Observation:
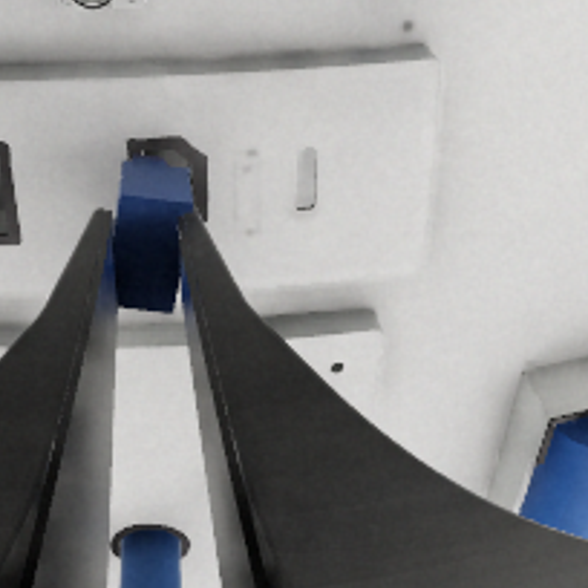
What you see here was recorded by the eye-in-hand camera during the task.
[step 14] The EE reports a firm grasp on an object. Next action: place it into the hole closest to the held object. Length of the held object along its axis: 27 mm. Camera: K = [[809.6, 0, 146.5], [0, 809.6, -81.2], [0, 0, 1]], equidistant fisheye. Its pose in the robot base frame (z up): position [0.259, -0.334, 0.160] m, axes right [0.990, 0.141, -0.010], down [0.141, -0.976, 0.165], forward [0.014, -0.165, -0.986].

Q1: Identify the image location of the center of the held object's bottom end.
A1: (146, 195)
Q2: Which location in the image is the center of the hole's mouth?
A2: (168, 191)
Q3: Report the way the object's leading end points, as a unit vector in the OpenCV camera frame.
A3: [-0.01, -0.05, 1.00]
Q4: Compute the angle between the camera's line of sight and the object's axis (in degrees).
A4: 22 degrees
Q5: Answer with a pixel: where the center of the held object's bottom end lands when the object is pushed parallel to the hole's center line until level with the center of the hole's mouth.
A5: (146, 190)
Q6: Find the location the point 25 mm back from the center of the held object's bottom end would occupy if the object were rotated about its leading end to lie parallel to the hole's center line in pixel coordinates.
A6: (145, 265)
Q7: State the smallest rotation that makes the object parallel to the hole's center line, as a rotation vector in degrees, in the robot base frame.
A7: [7, 0, 0]
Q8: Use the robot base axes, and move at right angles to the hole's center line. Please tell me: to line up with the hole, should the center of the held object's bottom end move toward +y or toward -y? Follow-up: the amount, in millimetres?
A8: +y, 1 mm
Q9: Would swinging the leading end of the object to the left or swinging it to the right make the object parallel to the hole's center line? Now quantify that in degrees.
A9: Right, 1 degree
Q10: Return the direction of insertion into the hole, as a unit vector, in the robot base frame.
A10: [0.00, 0.00, -1.00]
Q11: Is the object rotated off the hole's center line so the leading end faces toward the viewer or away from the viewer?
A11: Away
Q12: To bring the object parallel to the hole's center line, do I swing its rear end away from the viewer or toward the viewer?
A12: Away
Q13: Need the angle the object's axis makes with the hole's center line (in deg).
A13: 7 degrees
